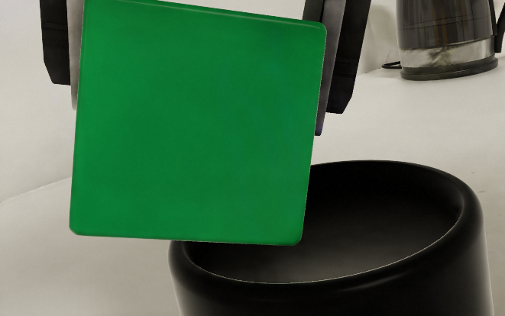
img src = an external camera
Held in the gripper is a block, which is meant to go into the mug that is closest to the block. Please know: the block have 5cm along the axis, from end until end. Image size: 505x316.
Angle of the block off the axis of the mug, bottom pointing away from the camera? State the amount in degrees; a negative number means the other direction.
-5
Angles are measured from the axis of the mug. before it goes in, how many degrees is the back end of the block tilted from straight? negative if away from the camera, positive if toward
-5°
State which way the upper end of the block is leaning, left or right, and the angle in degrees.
Right, 17 degrees
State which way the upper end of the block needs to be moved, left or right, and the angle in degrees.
Left, 17 degrees
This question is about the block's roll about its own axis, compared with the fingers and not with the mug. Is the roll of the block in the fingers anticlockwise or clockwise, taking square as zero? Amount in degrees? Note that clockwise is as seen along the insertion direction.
anticlockwise, 1 degree
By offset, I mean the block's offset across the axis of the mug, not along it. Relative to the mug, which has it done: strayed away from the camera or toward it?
toward
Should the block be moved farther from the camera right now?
Yes
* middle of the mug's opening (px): [319, 207]
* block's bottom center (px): [191, 211]
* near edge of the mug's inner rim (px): [354, 273]
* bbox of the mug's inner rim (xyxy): [183, 162, 462, 281]
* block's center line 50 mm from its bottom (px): [209, 18]
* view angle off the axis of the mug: 68 degrees
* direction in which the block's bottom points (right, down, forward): [-0.11, 0.99, 0.11]
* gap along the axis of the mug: 8.9 mm
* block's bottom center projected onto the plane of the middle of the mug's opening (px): [198, 241]
